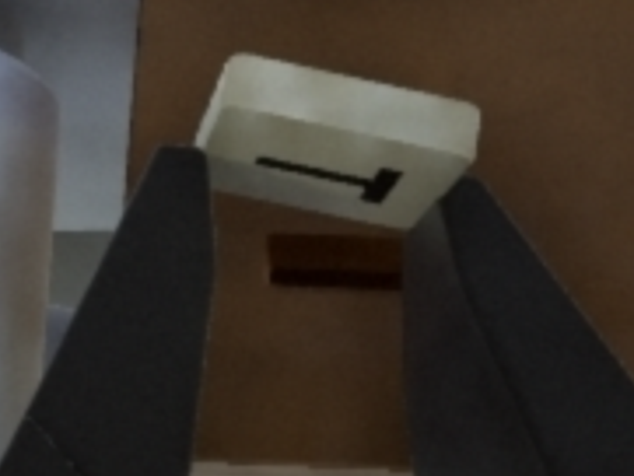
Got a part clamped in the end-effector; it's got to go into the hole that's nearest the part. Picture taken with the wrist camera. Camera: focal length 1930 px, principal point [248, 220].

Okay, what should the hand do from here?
Tilt the part's rear end 11.7° left, pivoting on its leading end. Roll it 6.5° counterclockwise, as seen from its rear end. Move the part 0.6 cm right and 0.1 cm away from the camera. Then guide it straight in.
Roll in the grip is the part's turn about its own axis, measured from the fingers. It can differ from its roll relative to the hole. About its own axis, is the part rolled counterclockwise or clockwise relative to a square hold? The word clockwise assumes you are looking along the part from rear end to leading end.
Clockwise
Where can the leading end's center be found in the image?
[305, 185]
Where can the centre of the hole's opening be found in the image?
[369, 262]
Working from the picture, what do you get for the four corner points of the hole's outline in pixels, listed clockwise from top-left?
[265, 232], [475, 240], [475, 293], [262, 285]
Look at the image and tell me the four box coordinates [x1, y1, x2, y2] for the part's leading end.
[185, 135, 421, 234]
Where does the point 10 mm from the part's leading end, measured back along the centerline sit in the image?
[329, 145]
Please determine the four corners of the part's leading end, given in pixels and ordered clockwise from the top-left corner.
[195, 135], [421, 183], [414, 234], [185, 186]
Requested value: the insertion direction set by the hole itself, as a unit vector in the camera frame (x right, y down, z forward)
[0.04, 0.31, 0.95]
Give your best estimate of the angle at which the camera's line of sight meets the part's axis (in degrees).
21.1
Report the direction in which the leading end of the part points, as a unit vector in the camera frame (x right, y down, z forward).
[-0.16, 0.29, 0.94]
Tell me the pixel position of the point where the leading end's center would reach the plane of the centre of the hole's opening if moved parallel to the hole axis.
[309, 272]
